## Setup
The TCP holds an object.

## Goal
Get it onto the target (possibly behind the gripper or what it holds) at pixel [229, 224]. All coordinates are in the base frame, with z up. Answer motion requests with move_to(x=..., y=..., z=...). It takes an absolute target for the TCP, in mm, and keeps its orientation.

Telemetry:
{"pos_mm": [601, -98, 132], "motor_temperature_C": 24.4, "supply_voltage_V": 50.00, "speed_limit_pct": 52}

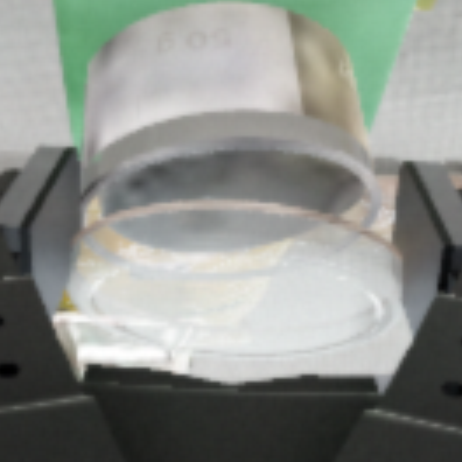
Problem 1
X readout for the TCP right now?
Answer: 601

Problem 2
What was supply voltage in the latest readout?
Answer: 50.00 V
